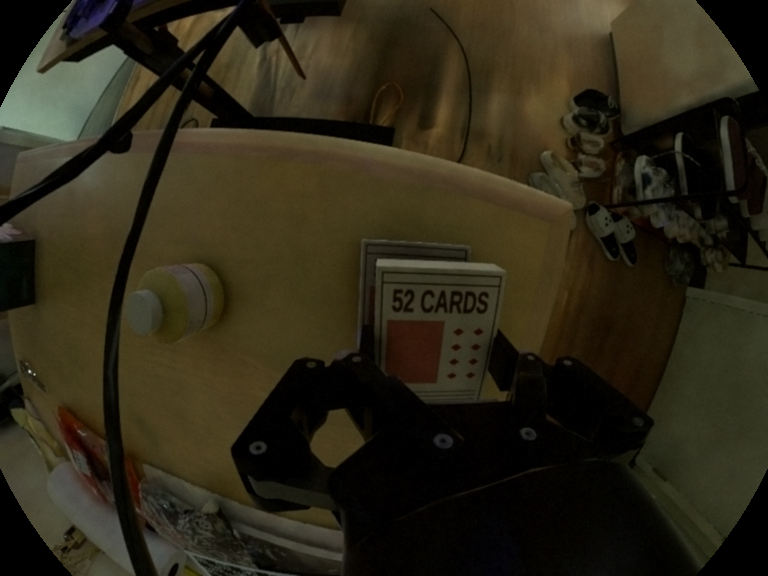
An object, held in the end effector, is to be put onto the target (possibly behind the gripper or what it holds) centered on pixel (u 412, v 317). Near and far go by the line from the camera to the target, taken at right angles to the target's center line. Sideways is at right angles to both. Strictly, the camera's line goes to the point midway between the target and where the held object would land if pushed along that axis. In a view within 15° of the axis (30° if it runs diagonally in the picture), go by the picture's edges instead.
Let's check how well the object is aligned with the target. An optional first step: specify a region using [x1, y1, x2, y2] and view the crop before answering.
[300, 230, 580, 510]
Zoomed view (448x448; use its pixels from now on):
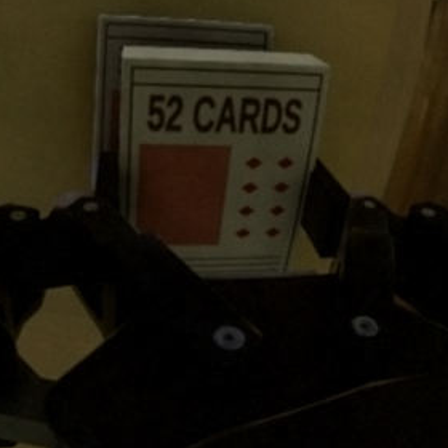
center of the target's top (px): (180, 140)
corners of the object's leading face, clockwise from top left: (122, 45), (311, 54), (274, 267), (117, 268)
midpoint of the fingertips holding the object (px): (207, 172)
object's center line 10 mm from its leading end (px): (213, 184)
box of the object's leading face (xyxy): [117, 45, 311, 268]
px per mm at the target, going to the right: 2.7
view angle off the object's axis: 28 deg
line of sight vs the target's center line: 15 deg
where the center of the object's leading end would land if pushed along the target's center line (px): (206, 164)
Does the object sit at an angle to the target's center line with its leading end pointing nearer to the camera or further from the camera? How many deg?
8 deg nearer
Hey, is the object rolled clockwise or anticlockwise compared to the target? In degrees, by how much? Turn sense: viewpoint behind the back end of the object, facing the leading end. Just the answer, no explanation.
1 deg anticlockwise
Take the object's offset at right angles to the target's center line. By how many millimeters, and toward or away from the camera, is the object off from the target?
13 mm away from the camera.
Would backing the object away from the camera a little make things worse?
Yes
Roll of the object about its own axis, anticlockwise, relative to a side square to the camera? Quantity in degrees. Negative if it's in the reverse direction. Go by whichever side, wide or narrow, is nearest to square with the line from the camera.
-23
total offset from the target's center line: 14 mm
